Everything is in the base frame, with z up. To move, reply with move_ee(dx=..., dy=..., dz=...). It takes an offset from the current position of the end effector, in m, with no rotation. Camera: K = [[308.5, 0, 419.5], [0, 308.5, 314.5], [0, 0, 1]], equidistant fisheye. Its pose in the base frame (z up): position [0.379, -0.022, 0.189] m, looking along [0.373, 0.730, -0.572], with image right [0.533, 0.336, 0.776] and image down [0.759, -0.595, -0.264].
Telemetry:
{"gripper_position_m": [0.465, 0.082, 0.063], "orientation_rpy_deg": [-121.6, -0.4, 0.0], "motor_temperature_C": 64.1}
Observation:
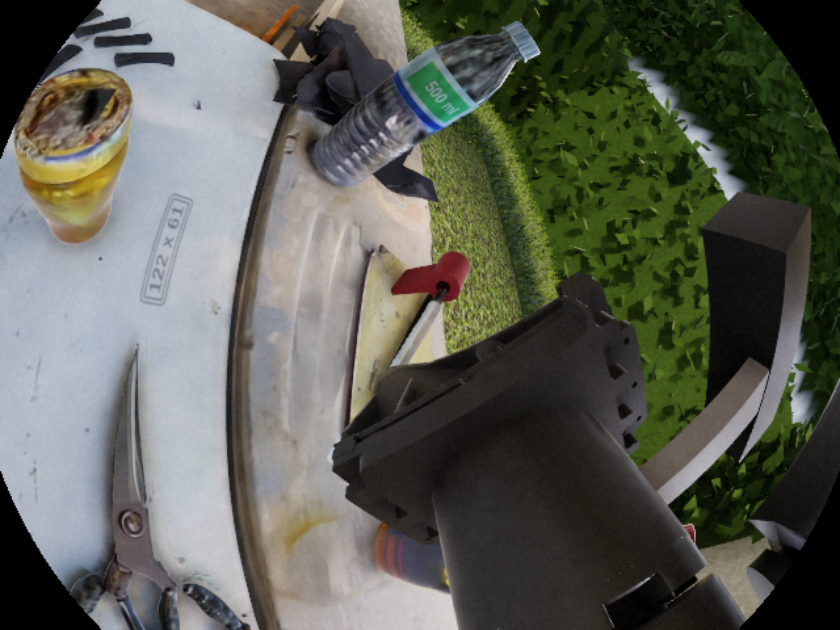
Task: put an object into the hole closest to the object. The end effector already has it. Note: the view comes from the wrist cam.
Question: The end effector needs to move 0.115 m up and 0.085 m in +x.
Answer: move_ee(dx=0.085, dy=0.000, dz=0.115)
